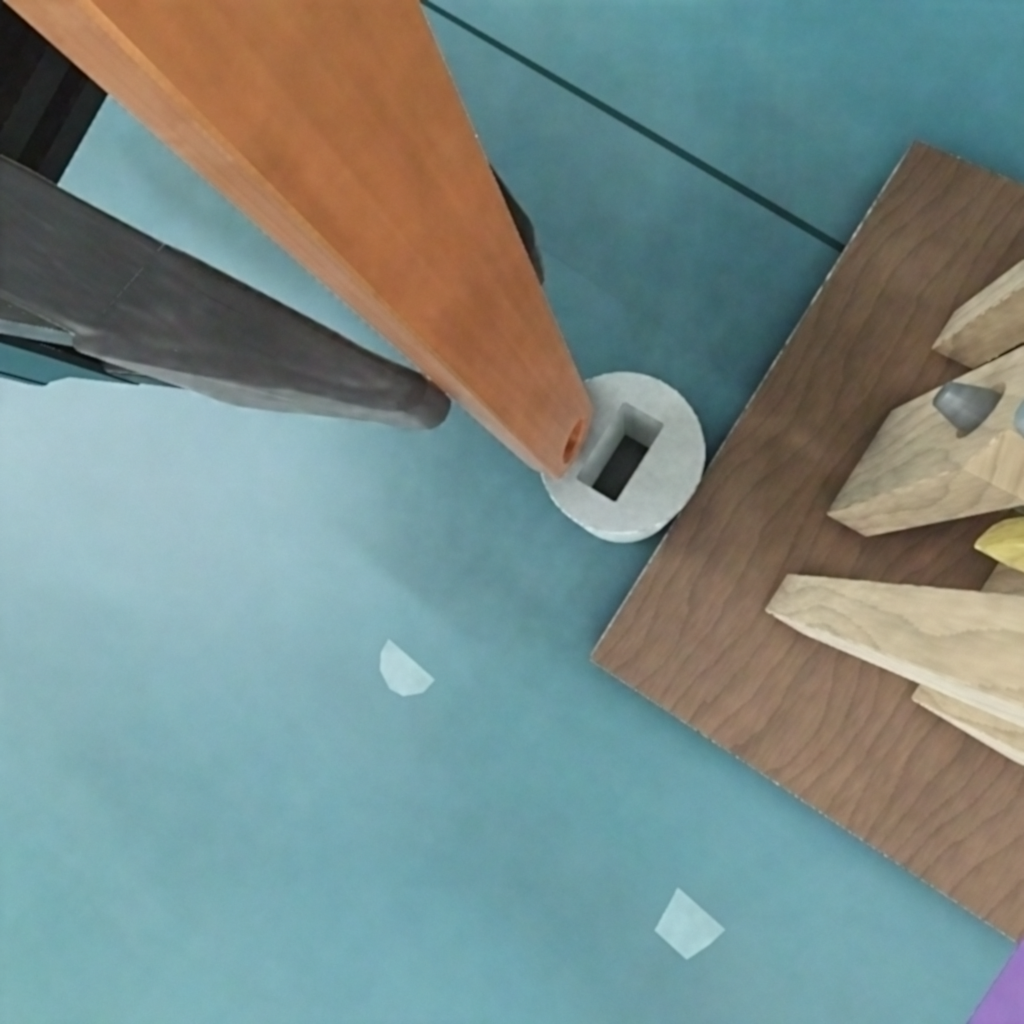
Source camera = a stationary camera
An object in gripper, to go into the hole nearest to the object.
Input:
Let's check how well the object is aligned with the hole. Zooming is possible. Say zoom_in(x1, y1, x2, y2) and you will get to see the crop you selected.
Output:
zoom_in(440, 260, 770, 590)
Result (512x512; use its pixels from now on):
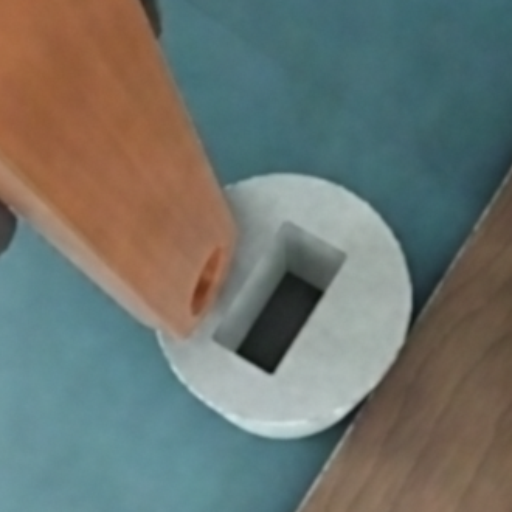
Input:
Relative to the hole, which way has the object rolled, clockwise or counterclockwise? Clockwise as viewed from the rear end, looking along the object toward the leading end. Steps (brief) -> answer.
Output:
Across its leading end, its midline runs from (178,318) to (210,251)
Matched to the hole, that would run from (174,316) to (214,252)
So it's rolled about 7° counterclockwise
Final answer: counterclockwise
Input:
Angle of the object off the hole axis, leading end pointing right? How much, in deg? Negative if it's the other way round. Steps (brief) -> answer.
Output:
Leading end at (194,284)
50 mm back along its center line: (71,110)
If it were straight, that would be at (118,144)
The difference has a component of 48.0 px left
At about 14.72 px/mm, that's 48.0 / 14.72 = 3.3 mm
Its rear end leans asin(3.3 / 50) = 4° that way, so its leading end points right
Final answer: 4
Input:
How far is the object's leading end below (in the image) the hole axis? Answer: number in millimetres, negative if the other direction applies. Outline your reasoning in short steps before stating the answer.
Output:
Leading end at (194,284), hole at (278,297)
Gap along the axis ≈ 0.5 mm
Pushed straight in, it lands at (195,285)
Its miss has a component of 14.8 px toward the top of the picture
Scale that way ≈ 8.44 px/mm
Offset = 14.8 / 8.44 = 1.8 mm
Final answer: -1.8
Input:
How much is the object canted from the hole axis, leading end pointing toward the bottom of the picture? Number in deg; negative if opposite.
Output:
3
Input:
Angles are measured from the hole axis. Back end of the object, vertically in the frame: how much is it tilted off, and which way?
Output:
3°, up
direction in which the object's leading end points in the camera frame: [0.25, 0.13, 0.96]
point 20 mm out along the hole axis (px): (275,261)
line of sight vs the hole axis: 10°
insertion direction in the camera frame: [0.19, 0.08, 0.98]
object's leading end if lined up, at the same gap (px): (278,296)
